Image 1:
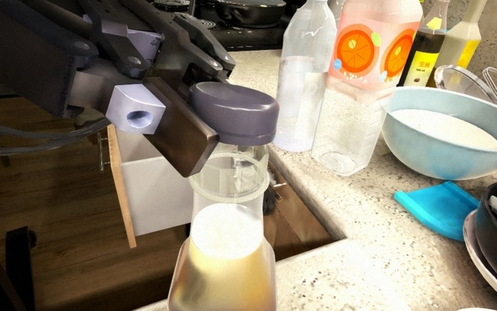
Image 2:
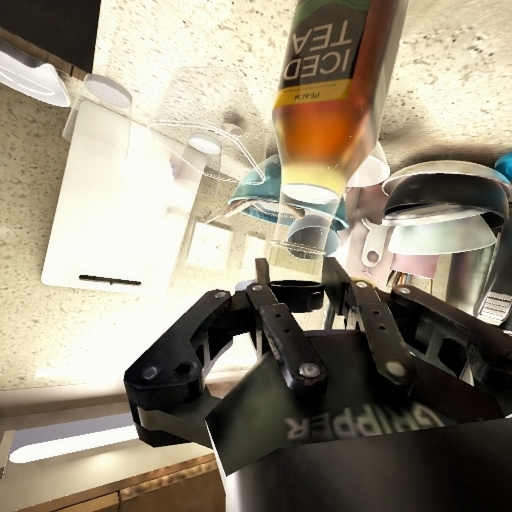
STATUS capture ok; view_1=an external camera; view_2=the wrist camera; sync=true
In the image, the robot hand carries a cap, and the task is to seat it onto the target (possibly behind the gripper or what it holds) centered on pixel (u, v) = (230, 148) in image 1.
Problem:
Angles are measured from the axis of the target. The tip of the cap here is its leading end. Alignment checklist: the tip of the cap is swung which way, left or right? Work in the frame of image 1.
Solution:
left
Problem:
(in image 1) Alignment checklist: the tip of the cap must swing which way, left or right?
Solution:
right
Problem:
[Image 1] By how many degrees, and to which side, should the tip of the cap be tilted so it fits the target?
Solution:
7° to the right
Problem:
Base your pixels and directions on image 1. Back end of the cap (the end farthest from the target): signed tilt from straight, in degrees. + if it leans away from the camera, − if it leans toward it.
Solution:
10°
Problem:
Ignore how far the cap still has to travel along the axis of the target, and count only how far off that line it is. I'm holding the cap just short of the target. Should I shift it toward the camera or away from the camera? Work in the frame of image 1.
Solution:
I should shift it toward the camera.
